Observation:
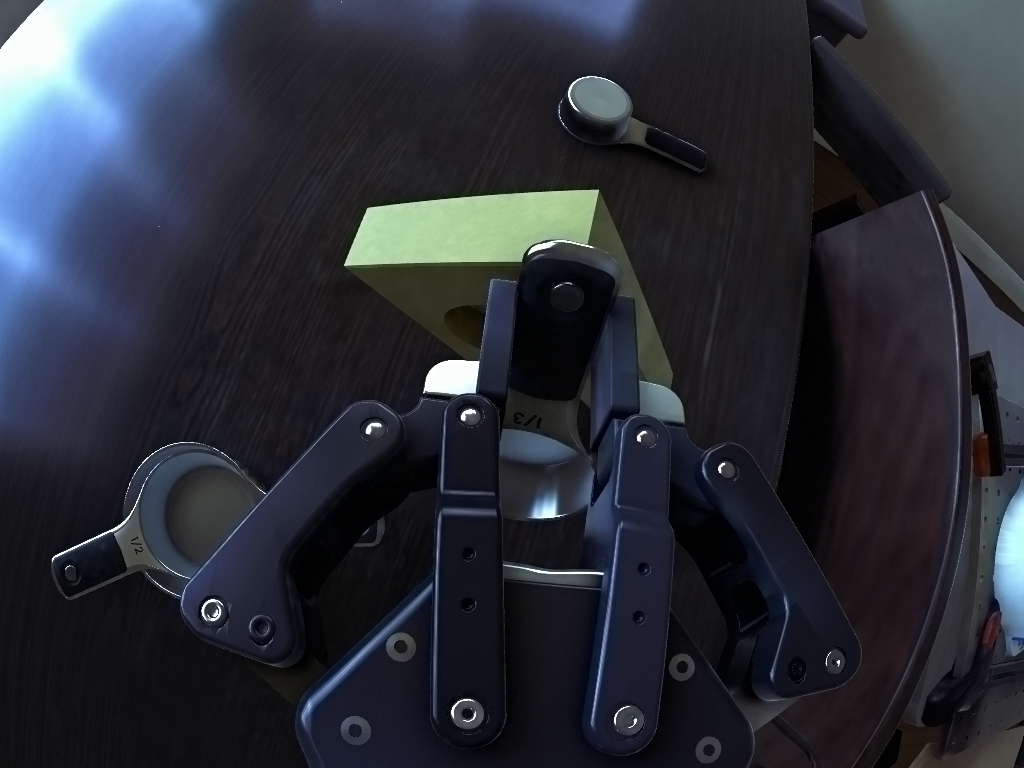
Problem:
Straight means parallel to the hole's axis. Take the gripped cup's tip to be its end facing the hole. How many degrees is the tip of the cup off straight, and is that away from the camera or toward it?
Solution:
28°, away from the camera
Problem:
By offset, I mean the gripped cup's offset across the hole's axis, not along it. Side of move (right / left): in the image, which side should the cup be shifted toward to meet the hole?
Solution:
Left
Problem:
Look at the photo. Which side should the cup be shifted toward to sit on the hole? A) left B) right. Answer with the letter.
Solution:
A
